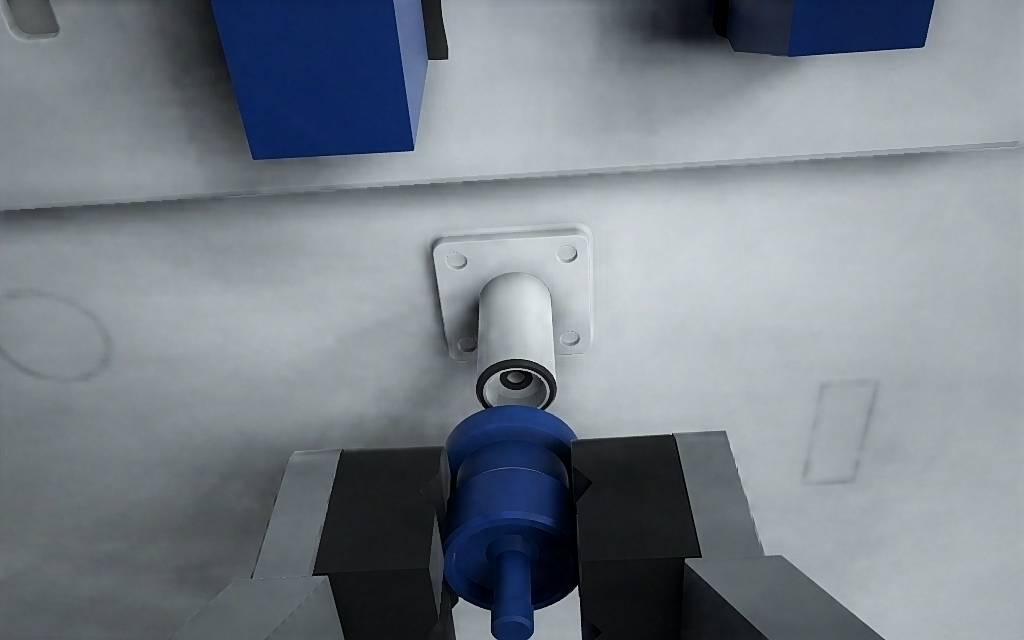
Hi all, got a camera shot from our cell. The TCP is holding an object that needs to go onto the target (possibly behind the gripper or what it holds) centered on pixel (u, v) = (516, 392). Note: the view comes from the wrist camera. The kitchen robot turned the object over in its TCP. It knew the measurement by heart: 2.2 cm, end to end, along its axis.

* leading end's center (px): (512, 456)
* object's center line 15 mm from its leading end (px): (512, 567)
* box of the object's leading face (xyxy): [443, 401, 582, 507]
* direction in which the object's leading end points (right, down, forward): [0.00, -0.55, 0.84]
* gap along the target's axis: 3 mm
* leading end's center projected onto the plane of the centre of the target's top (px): (512, 434)
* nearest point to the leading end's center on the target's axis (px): (516, 414)
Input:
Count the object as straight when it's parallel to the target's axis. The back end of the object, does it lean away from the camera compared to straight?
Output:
No
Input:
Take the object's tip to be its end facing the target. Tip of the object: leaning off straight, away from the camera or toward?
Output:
Away
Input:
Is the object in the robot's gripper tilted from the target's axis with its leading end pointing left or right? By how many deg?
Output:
0°
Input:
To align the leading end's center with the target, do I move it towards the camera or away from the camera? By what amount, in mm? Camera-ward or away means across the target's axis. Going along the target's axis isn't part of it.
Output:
6 mm towards
